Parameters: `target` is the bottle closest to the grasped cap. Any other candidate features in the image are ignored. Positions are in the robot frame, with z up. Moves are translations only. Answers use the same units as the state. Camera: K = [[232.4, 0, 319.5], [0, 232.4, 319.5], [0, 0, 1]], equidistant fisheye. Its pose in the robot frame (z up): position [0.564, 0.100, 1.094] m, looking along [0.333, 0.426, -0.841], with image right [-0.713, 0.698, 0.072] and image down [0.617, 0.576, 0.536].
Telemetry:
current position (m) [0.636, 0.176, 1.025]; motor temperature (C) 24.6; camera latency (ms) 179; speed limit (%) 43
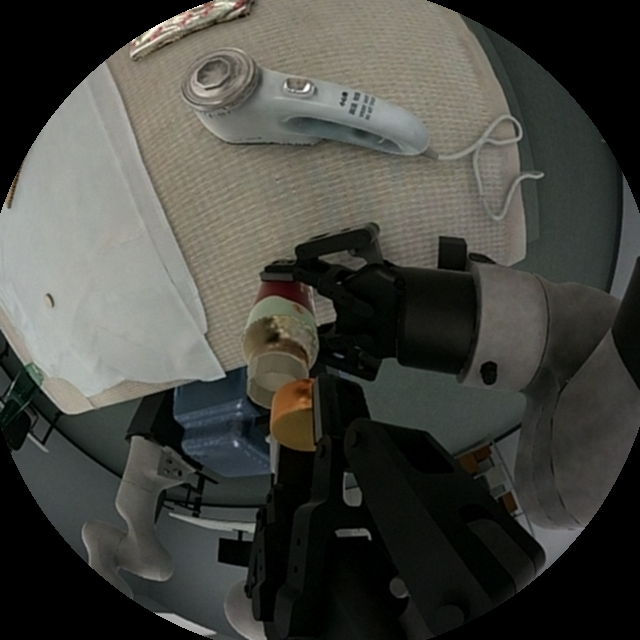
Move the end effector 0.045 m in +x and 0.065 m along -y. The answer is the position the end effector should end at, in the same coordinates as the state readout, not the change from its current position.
[0.681, 0.111, 1.025]
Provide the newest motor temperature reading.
24.6 C
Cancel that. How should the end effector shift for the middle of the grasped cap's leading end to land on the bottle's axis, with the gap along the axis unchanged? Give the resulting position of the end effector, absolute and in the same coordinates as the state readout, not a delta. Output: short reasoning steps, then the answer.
Now at [0.636, 0.176, 1.025]
Move by [0.011, -0.015, 0.000]
x: 0.636 + 0.011 = 0.647
y: 0.176 - 0.015 = 0.161
z: 1.025 + 0.000 = 1.025
Final answer: [0.647, 0.161, 1.025]
